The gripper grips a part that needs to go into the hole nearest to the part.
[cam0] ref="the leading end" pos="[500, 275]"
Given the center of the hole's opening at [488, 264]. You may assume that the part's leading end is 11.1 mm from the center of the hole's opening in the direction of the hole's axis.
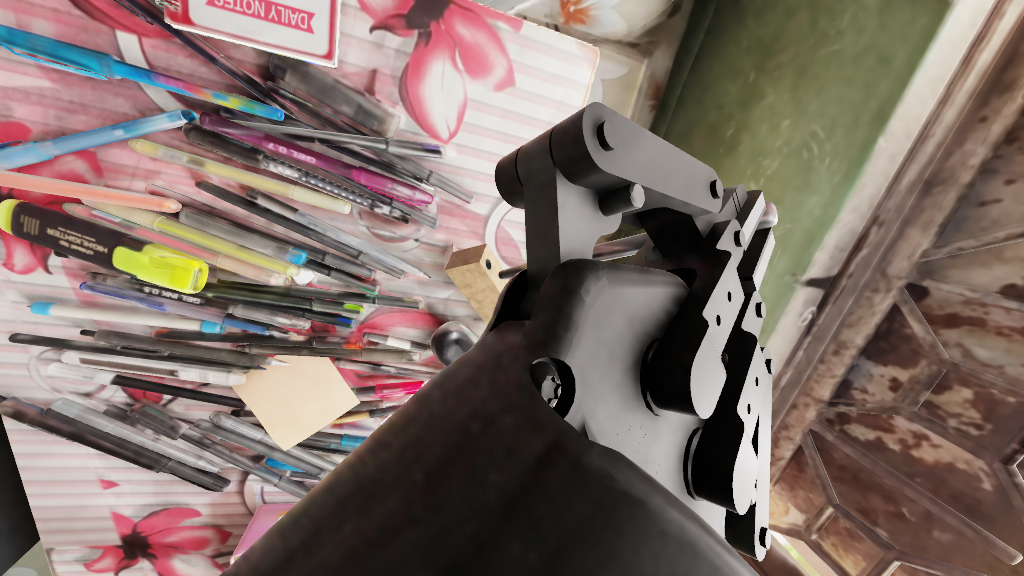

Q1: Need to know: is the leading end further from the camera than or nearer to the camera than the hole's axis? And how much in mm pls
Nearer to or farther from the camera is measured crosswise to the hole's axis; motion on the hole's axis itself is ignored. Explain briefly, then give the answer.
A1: Leading end at [500, 275], hole at [488, 264]
Gap along the axis ≈ 11.1 mm
Pushed straight in, it lands at [487, 278]
Its miss has a component of 3.7 px nearer to the camera
Scale that way ≈ 0.68 px/mm
Offset = 3.7 / 0.68 = 5.4 mm
So: 5.4 mm nearer

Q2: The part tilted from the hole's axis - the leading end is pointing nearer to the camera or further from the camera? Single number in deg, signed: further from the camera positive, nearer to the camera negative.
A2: +20

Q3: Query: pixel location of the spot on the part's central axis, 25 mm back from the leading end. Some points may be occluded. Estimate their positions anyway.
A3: [525, 269]

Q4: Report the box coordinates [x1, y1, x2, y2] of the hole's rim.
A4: [485, 259, 491, 269]

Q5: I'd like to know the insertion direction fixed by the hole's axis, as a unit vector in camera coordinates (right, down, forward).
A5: [-0.88, 0.15, 0.45]

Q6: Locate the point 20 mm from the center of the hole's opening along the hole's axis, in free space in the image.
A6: [512, 259]

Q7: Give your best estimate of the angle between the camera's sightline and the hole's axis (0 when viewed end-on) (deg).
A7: 60

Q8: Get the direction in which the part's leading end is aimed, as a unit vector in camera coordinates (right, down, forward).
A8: [-0.68, 0.12, 0.72]

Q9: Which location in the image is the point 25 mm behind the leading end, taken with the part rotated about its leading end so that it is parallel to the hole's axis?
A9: [532, 269]
